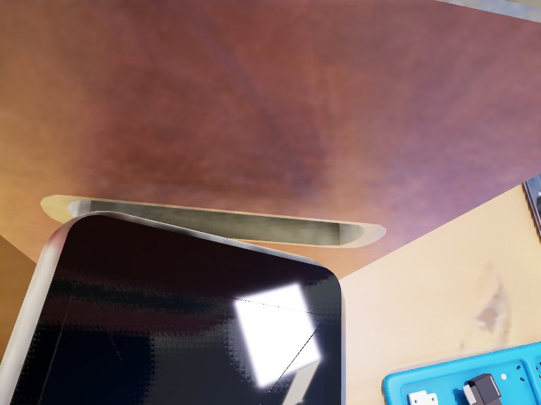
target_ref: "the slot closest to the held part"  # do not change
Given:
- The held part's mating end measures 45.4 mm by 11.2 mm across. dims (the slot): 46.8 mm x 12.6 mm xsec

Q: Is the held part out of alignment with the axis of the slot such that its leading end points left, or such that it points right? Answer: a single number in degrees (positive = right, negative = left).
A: 4.4

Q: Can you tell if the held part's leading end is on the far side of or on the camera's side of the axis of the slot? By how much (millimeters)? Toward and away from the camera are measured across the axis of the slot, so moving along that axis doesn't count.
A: Camera's side, 0.6 mm

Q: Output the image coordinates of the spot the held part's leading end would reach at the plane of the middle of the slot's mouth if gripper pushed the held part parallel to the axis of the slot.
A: [215, 224]

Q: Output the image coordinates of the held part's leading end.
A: [214, 239]

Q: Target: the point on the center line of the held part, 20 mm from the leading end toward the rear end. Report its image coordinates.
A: [192, 376]

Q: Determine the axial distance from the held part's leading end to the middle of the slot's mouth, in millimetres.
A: 2.5 mm

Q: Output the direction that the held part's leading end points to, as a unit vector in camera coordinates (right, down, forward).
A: [0.08, -0.88, 0.47]

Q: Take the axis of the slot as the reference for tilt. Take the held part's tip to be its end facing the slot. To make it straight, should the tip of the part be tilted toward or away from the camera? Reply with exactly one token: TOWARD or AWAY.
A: TOWARD

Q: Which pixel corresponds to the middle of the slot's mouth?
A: [224, 226]

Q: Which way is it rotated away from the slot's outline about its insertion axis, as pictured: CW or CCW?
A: CW

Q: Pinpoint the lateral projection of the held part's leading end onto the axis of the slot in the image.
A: [223, 241]

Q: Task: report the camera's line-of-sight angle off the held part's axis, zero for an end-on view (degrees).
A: 68.2 degrees
